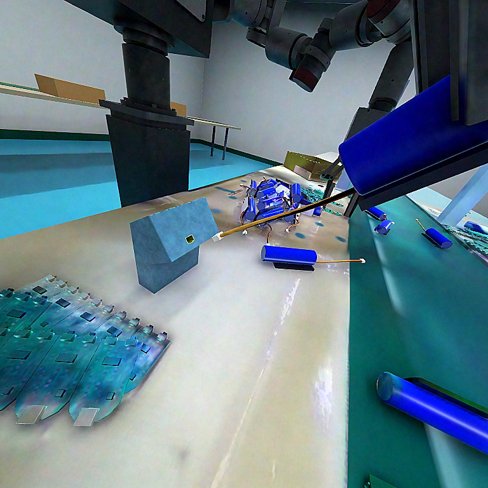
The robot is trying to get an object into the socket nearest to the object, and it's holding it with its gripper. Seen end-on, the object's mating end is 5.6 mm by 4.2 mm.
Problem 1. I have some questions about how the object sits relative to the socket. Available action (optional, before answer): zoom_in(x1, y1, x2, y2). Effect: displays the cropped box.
zoom_in(120, 160, 270, 310)
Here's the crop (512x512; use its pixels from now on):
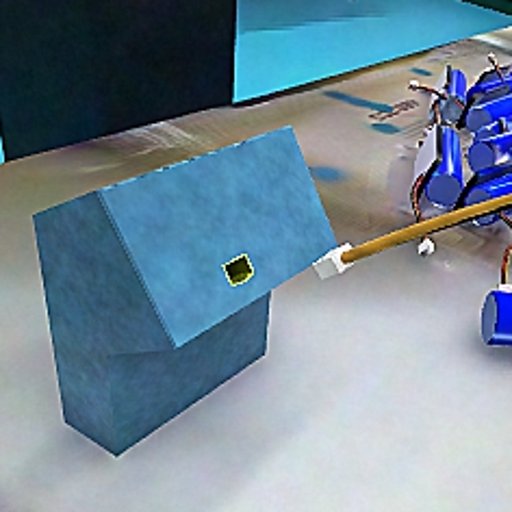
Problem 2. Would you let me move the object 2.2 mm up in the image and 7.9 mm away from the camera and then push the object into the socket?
No. Swing the object's back end 13 deg down in the image and 4 deg away from the camera, pivoting on its leading end. Roll it 5 deg clockwise, as seen from its back end. Then make that move, and slide it straight in.
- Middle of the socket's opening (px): (239, 270)
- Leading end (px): (326, 266)
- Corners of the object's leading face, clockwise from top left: (311, 265), (330, 251), (340, 267), (323, 281)
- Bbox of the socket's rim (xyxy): [224, 255, 252, 284]
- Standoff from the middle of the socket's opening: 34.4 mm
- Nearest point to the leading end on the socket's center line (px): (352, 249)
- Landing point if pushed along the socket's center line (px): (211, 286)
